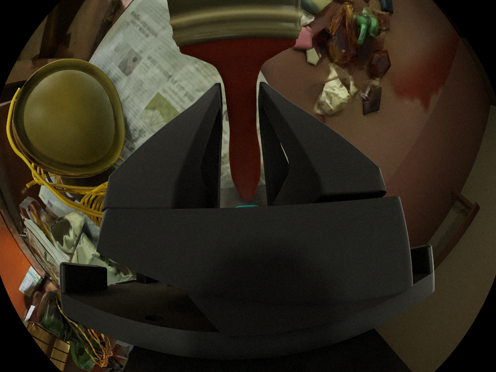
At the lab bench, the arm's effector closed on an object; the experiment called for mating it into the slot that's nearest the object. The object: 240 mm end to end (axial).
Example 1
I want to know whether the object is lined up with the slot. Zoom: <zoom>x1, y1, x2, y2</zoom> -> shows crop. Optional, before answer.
<zoom>200, 120, 310, 230</zoom>
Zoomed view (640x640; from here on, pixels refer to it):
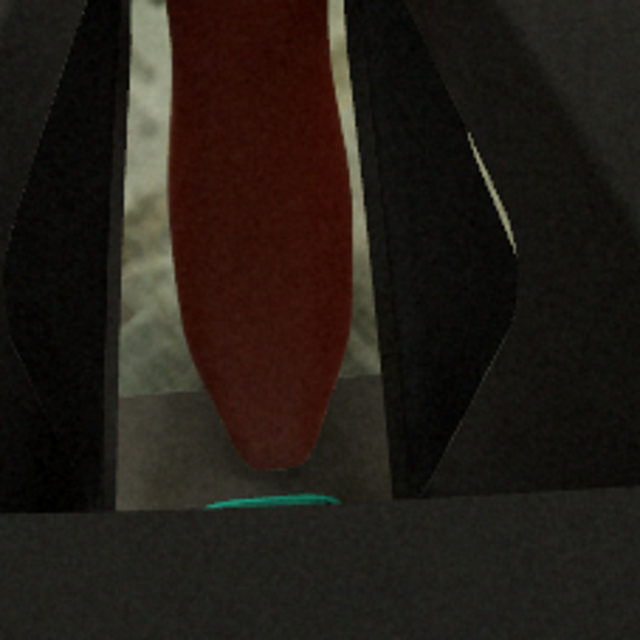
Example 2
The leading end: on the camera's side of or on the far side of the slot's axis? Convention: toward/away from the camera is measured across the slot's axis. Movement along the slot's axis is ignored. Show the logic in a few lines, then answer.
Leading end at [276, 462], slot at [268, 529]
Gap along the axis ≈ 3.2 mm
Pushed straight in, it lands at [277, 473]
Its miss has a component of 54.2 px away from the camera
Scale that way ≈ 4.87 px/mm
Offset = 54.2 / 4.87 = 11.1 mm
=> far side
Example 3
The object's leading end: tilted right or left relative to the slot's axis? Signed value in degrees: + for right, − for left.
0
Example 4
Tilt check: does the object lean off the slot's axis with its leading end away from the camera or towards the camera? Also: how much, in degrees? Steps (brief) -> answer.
Leading end at [276, 462]
50 mm back along its center line: [263, 269]
If it were straight, that would be at [258, 230]
The difference has a component of 36.2 px towards the camera
At about 4.97 px/mm, that's 36.2 / 4.97 = 7.3 mm
Its back end leans asin(7.3 / 50) = 8° that way, so its leading end points away from the camera
=> 8° away
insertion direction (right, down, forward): [0.04, 0.67, 0.74]
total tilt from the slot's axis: 8°
